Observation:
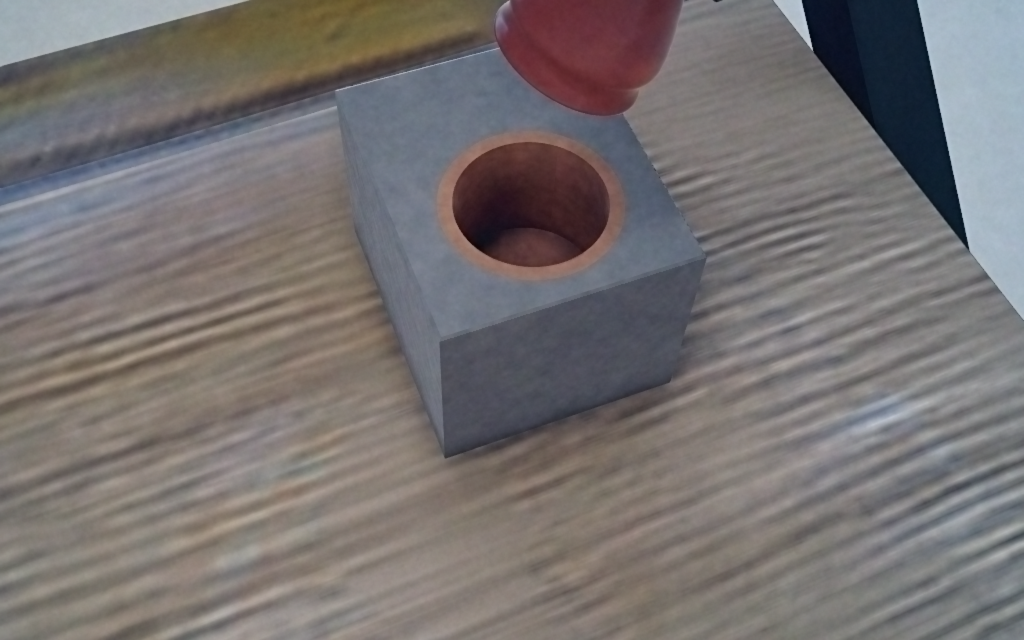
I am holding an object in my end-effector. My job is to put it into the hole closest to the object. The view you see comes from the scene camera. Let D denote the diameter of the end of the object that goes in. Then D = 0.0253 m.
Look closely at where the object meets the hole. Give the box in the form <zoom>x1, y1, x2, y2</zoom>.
<zoom>330, 0, 710, 380</zoom>
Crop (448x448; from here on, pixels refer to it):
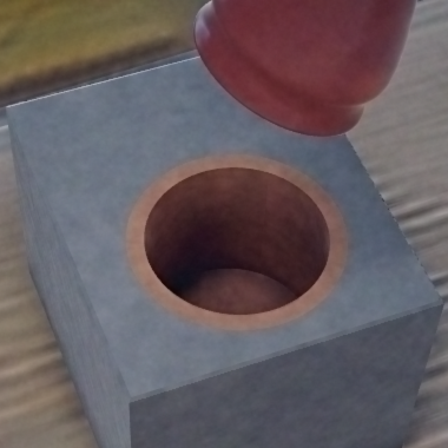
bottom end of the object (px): [276, 71]
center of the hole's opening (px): [237, 238]
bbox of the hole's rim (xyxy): [144, 168, 329, 314]
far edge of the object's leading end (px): [274, 15]
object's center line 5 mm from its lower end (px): [295, 41]
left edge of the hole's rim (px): [144, 231]
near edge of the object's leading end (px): [279, 132]
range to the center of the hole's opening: 20.6 cm
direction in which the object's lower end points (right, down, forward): [-0.45, 0.58, 0.68]
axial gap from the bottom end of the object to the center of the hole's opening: 36 mm
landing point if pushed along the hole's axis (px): [260, 242]
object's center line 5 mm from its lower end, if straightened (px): [279, 42]
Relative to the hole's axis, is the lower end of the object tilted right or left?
left
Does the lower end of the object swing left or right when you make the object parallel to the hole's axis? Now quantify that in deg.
24° right
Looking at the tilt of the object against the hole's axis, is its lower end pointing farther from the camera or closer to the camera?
closer
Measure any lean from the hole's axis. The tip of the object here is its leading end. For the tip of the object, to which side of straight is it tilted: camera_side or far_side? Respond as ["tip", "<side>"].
["tip", "camera_side"]
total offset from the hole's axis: 4 mm
